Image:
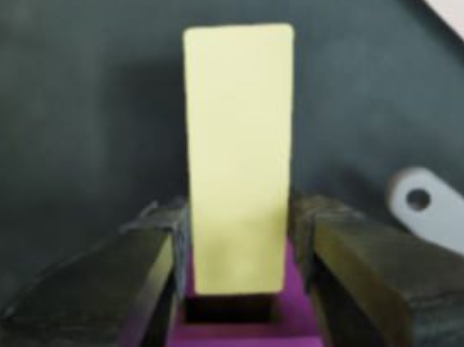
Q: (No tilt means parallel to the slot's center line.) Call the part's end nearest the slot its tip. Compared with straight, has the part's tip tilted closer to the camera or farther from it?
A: Closer to the camera.
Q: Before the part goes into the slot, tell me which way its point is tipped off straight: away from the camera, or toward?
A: Toward
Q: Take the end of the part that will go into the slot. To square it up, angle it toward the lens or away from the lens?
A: Away from the lens
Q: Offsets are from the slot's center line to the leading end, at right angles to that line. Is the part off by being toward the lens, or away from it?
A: Away from the lens, 2 mm.
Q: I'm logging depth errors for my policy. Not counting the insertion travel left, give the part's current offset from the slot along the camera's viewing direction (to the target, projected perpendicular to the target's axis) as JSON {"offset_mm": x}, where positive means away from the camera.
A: {"offset_mm": 2}
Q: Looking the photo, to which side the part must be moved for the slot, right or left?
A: Left
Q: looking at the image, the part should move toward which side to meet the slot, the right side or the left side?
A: the left side
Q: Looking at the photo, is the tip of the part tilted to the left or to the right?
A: To the right.
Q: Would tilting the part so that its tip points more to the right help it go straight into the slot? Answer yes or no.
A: no
